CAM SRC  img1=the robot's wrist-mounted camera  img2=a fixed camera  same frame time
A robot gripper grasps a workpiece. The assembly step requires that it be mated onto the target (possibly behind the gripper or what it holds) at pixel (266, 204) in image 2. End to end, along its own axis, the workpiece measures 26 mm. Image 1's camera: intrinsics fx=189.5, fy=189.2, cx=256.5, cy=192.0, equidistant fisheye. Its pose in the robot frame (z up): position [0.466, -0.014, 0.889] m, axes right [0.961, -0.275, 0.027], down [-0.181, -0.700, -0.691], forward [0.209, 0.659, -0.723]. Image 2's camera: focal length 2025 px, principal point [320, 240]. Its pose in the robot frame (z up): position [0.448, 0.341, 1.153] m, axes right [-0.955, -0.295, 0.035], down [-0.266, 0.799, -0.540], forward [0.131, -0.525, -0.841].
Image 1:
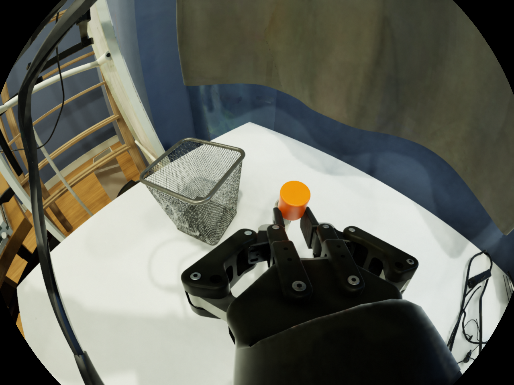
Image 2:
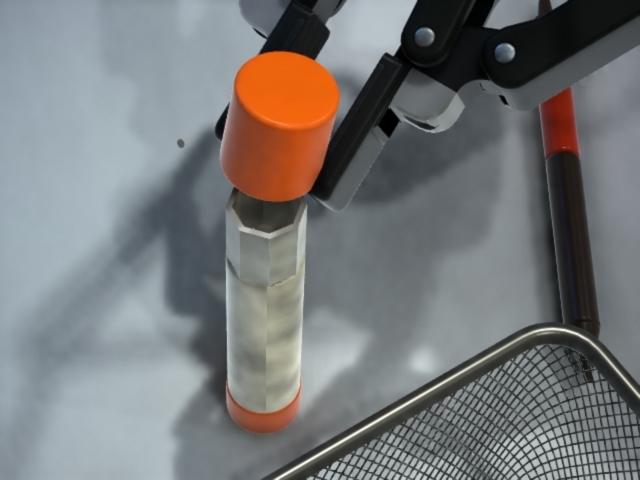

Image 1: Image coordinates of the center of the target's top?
[285, 204]

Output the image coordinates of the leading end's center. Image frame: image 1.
[291, 208]

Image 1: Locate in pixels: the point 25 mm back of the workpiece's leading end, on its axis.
[295, 193]

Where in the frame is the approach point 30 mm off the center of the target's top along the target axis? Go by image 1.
[290, 181]

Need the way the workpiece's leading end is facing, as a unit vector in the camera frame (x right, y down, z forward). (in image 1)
[0.02, 0.55, 0.83]

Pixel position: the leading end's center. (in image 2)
[269, 164]

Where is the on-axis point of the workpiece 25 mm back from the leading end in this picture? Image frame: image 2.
[286, 92]

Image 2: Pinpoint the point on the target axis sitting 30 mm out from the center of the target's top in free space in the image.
[267, 130]

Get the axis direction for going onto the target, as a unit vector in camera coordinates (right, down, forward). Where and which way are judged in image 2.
[-0.03, 0.54, 0.84]

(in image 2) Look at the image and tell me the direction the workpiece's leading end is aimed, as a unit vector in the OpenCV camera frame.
[-0.17, 0.63, 0.76]

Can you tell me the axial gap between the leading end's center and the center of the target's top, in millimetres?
3.8 mm

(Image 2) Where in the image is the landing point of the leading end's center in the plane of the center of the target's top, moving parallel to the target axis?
[269, 173]

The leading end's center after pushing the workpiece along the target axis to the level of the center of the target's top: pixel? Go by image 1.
[290, 211]

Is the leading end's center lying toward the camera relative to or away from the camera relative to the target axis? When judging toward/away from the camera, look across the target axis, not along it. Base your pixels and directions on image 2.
away

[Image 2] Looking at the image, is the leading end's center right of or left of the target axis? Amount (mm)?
right, 0.6 mm

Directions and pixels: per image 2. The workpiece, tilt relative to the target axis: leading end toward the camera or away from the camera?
toward

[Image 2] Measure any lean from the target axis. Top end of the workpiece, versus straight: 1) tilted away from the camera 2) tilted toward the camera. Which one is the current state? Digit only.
1

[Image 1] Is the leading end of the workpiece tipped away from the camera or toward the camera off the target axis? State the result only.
away

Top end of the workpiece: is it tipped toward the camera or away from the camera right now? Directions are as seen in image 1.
toward
